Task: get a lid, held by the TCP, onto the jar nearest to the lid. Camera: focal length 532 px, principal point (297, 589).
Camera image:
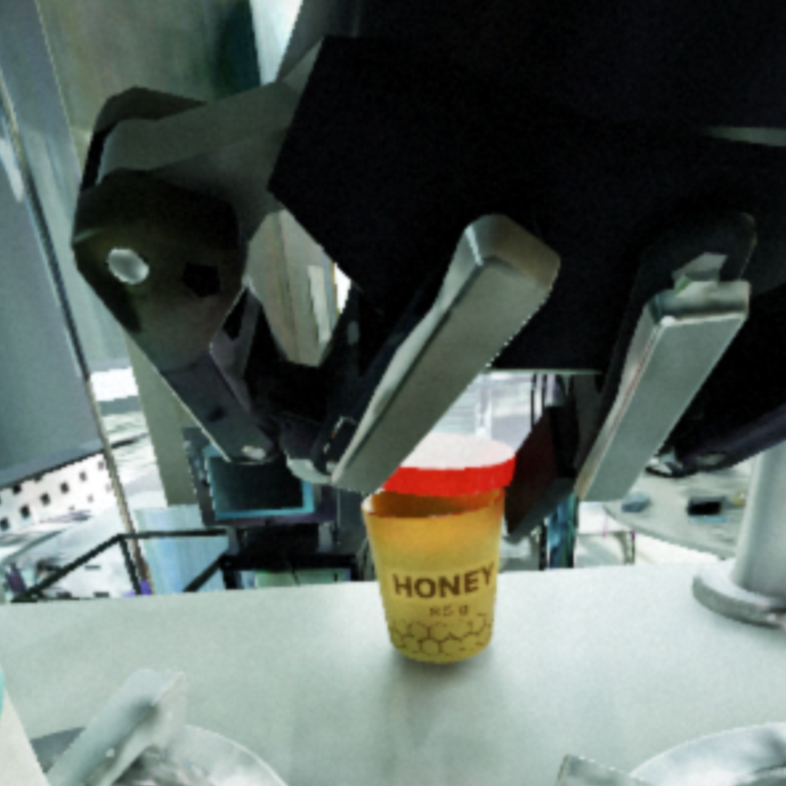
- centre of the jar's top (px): (430, 495)
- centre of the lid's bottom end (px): (429, 472)
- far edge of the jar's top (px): (429, 477)
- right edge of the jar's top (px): (505, 488)
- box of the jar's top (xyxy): [361, 476, 505, 518]
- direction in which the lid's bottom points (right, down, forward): [0.02, 0.89, 0.46]
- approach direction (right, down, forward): [0.16, 0.90, 0.41]
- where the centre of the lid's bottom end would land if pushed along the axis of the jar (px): (431, 495)
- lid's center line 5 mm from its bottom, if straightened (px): (428, 456)

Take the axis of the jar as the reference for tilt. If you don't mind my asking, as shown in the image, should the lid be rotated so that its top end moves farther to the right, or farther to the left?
Its top end should move 8° farther to the left.

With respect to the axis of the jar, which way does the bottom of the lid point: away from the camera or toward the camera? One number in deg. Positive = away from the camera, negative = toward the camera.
1

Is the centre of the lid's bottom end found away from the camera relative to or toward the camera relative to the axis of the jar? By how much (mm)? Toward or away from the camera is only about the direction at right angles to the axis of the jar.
Can't tell exactly from this view: probably between 9 mm toward and 4 mm away. I'd look again from closer, or from another side.
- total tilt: 8°
